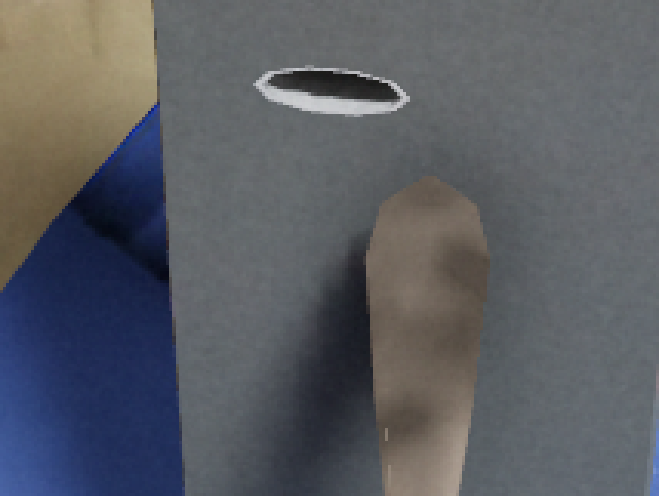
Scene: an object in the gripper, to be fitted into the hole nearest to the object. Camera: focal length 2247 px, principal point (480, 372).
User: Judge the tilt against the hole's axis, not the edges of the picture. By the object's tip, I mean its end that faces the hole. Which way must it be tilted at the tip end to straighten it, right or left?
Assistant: right

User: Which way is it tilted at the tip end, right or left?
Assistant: left

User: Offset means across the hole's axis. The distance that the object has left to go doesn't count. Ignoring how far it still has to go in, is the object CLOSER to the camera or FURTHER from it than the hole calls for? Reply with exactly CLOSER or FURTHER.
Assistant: FURTHER

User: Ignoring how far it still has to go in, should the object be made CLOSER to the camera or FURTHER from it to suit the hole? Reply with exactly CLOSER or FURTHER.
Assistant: CLOSER

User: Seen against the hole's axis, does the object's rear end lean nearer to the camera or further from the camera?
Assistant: Further

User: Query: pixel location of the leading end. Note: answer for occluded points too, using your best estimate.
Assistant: (429, 179)

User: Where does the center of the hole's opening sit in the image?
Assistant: (332, 91)

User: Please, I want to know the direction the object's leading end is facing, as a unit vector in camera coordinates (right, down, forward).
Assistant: [0.00, -0.74, 0.68]

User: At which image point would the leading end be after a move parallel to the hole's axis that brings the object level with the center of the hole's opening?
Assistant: (434, 158)
